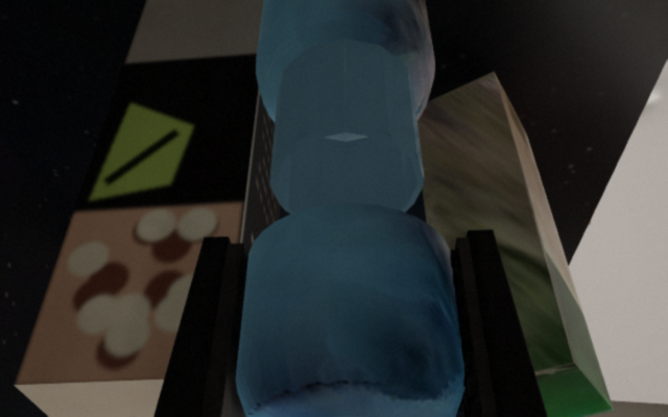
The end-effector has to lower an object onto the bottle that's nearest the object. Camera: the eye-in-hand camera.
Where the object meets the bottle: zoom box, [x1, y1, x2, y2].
[150, 0, 550, 400]
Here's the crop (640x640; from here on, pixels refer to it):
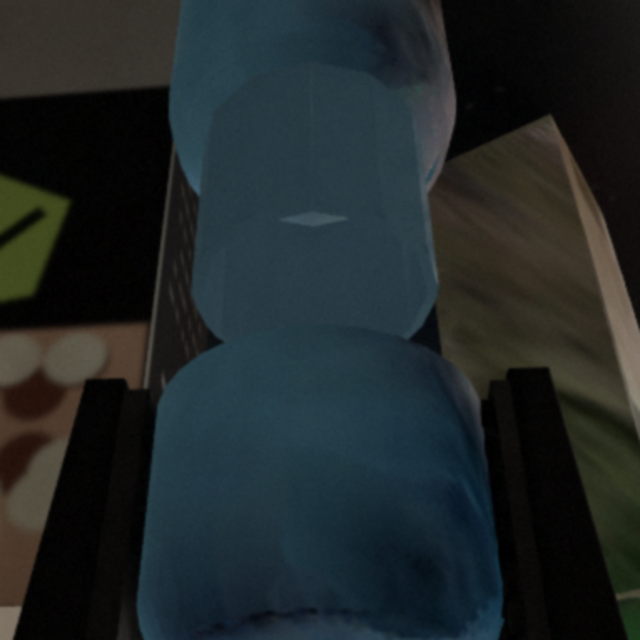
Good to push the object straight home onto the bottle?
Yes. It's lined up and straight, so guide it straight on.
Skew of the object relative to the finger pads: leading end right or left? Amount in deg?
0°
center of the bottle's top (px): (315, 295)
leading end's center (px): (318, 428)
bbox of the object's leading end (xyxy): [157, 325, 480, 509]
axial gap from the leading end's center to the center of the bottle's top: 21.5 mm
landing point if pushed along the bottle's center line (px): (316, 295)
